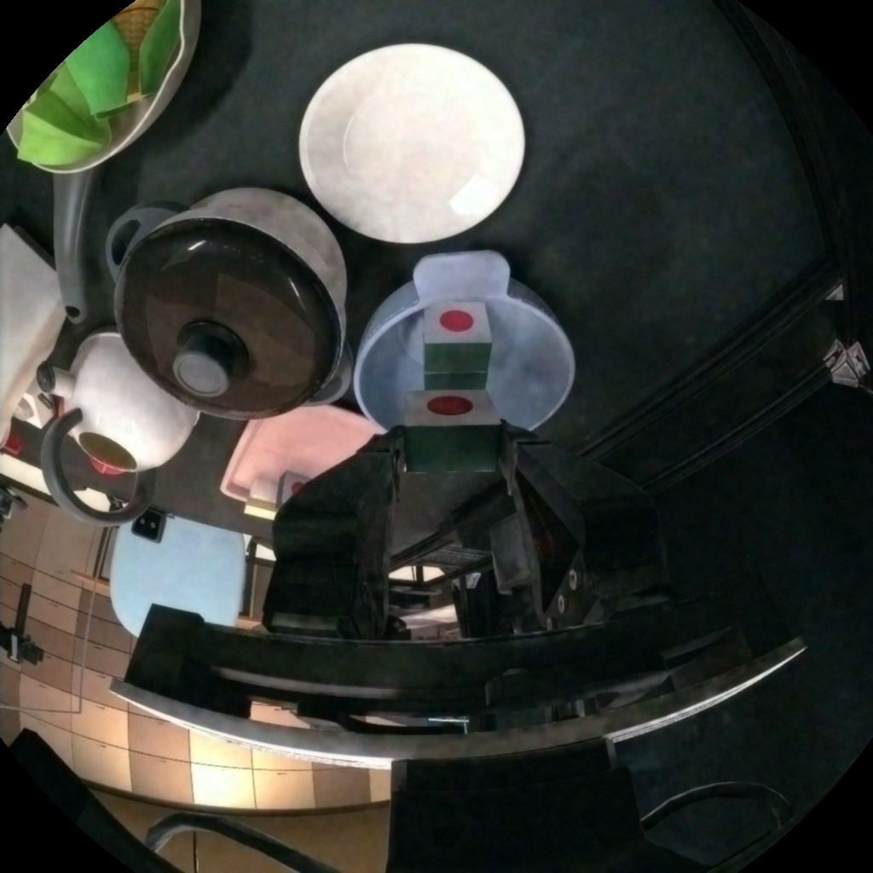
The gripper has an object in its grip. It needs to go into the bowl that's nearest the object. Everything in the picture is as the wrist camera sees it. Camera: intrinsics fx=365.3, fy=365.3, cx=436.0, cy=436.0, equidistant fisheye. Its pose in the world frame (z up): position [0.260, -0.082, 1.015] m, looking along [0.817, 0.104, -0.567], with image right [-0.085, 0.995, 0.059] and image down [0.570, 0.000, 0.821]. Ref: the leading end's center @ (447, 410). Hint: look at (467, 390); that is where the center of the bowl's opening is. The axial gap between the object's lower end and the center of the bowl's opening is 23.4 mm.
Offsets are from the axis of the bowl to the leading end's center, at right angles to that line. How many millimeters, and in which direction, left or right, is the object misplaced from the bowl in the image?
11.2 mm, left
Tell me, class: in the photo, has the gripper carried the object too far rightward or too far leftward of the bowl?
It has carried it too far leftward.
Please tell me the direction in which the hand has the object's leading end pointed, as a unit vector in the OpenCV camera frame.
[-0.03, -0.47, 0.88]
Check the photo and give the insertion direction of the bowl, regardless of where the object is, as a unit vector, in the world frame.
[0.00, 0.00, -1.00]
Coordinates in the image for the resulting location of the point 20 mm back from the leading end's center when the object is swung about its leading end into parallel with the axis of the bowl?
(450, 447)
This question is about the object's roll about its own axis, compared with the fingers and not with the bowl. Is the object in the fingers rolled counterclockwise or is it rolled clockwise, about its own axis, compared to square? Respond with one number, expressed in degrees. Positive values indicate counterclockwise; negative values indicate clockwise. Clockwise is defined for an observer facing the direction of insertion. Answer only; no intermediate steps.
-0.5
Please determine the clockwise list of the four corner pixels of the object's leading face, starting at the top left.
(407, 390), (486, 389), (484, 429), (408, 430)
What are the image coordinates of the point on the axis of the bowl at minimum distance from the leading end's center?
(472, 425)
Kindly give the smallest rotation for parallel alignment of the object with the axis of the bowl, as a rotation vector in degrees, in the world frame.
[-4, 27, 0]
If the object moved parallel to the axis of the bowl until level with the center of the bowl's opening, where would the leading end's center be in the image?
(443, 373)
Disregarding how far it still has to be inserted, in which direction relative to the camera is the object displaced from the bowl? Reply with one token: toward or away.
toward
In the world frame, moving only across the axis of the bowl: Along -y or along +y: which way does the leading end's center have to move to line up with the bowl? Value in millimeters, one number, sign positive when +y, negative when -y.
13.9
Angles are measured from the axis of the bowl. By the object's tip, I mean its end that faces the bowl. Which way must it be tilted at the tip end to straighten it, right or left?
right
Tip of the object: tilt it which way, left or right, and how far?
1.9° to the right
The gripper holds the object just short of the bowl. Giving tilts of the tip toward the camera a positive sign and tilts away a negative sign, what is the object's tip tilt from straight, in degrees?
-27.3°
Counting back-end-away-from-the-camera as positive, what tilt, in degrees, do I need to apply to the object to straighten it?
27.3 degrees
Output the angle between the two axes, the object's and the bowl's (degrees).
27.4
